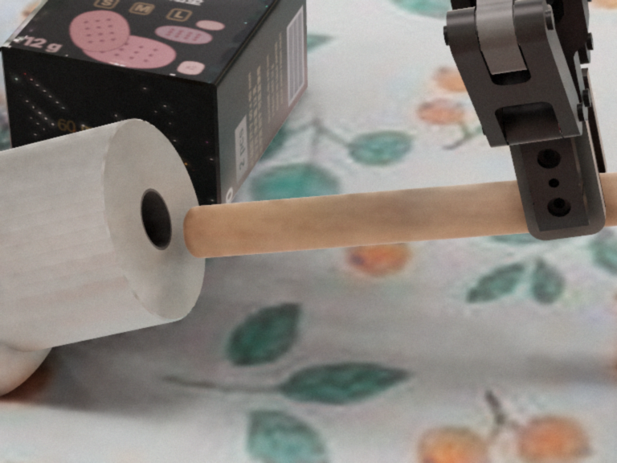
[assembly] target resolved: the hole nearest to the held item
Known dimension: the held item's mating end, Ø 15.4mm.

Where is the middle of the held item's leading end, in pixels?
(184, 233)
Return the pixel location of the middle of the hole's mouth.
(156, 219)
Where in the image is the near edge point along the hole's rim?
(143, 222)
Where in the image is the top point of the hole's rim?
(149, 191)
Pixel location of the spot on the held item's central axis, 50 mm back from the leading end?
(350, 219)
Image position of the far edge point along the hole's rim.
(169, 216)
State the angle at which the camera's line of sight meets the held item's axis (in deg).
76°
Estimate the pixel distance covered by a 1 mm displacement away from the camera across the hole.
1.6
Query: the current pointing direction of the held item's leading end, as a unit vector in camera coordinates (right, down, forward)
[-0.98, 0.08, 0.19]
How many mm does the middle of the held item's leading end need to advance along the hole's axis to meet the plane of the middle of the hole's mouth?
3 mm
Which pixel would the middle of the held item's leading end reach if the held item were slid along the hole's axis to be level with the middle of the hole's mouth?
(174, 235)
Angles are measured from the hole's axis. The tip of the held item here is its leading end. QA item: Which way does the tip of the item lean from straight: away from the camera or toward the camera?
The tip leans 12° toward the camera.
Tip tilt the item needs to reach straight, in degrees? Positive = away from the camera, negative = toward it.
+12°
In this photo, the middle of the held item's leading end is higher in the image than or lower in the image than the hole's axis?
Lower
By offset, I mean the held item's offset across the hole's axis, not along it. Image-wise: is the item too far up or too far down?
Too far down
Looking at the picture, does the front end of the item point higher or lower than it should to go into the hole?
higher
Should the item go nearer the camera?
Yes
